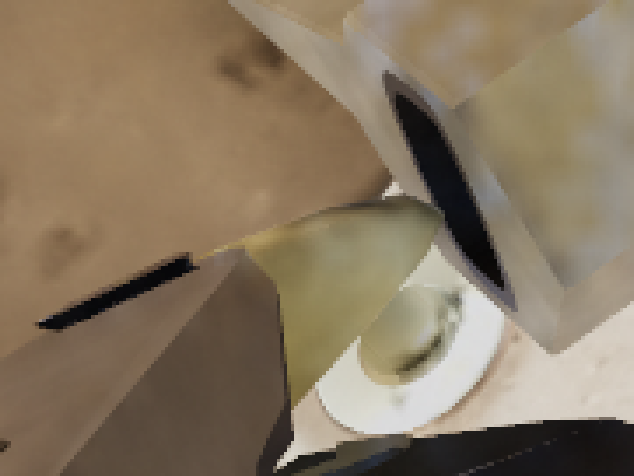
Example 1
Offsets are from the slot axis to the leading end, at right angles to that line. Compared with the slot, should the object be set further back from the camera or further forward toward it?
Further back
